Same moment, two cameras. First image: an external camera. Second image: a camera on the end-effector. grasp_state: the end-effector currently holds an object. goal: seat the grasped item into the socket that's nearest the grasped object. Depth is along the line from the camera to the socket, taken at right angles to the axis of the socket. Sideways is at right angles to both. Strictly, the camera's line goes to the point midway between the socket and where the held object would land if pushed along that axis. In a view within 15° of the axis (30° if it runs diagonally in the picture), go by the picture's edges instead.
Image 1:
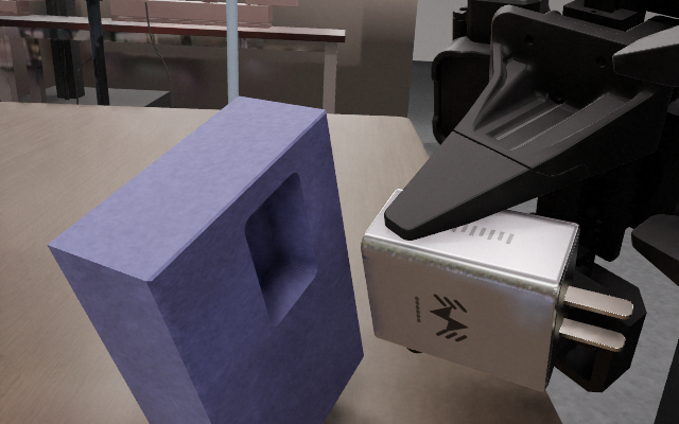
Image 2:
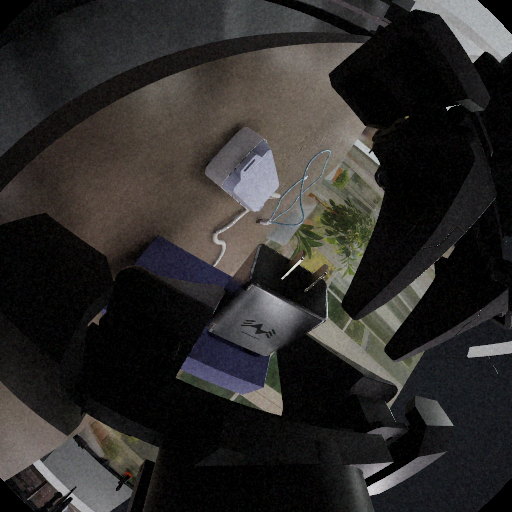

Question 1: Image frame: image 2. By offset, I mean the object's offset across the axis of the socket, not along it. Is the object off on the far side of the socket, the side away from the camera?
No
